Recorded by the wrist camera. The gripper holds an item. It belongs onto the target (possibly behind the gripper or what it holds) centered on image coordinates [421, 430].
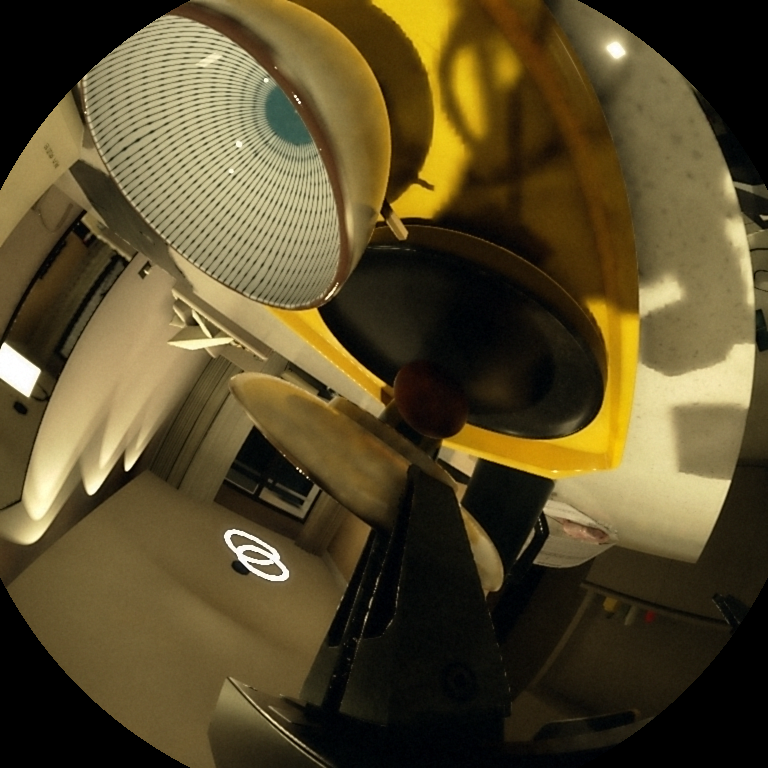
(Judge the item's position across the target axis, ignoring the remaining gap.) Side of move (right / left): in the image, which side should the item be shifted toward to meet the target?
Right

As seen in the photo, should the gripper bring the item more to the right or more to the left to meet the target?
It should bring it more to the right.

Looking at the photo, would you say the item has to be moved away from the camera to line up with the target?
Yes

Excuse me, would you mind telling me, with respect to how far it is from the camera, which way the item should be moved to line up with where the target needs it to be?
Farther from the camera

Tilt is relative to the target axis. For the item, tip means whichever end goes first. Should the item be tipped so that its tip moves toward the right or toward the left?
Its tip should move toward the left.

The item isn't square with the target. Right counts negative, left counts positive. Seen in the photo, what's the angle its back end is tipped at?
10°

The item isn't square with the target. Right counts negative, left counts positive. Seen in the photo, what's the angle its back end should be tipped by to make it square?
-10°
